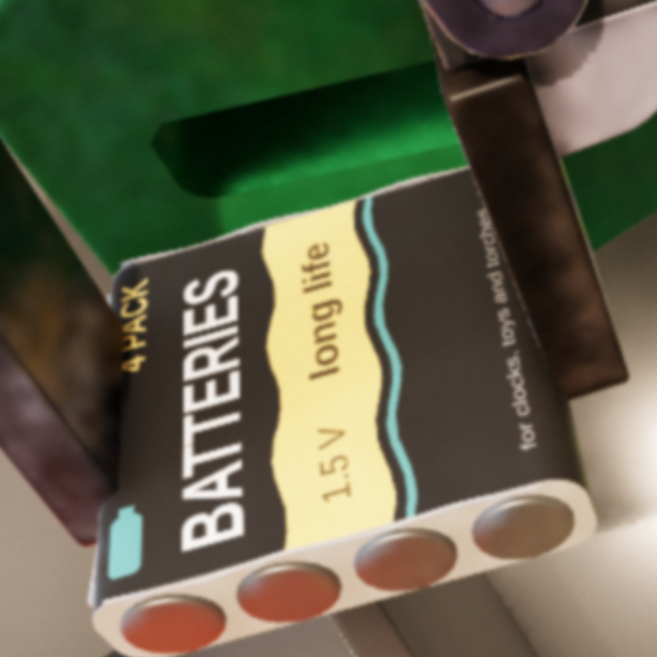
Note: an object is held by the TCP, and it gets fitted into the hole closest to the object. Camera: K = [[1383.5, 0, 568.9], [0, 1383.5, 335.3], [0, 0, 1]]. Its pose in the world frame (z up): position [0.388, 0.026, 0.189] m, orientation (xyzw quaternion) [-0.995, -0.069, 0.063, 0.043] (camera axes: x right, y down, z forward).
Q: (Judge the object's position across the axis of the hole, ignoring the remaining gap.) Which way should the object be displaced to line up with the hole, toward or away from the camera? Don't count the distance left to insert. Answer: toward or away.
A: toward
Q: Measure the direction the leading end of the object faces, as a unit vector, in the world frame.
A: [-0.35, 0.75, -0.56]
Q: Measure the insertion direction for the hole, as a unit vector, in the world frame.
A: [-0.29, 0.83, -0.47]
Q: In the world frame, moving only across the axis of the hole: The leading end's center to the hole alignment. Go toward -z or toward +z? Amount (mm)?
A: +z, 1.9 mm
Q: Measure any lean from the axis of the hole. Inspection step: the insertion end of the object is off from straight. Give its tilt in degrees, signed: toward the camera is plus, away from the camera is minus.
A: -7°
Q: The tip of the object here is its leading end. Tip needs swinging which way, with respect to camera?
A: Toward the camera.
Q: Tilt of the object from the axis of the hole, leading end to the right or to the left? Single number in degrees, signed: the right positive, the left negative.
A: -3
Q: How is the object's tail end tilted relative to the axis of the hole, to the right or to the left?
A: right
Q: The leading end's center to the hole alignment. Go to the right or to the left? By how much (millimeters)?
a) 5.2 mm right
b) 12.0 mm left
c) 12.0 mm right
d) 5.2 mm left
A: a
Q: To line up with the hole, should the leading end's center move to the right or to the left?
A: right
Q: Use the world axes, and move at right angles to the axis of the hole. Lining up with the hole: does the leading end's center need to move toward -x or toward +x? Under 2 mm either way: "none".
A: +x
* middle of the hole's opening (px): [363, 122]
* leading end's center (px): [319, 242]
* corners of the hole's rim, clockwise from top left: [139, 128], [555, 32], [579, 116], [190, 204]
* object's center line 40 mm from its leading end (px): [344, 551]
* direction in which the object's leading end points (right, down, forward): [-0.18, -0.74, 0.65]
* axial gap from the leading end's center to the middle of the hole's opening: 14.0 mm
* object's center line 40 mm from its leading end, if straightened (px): [323, 580]
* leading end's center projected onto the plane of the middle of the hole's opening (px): [317, 146]
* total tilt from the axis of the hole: 8°
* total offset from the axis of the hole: 6.5 mm
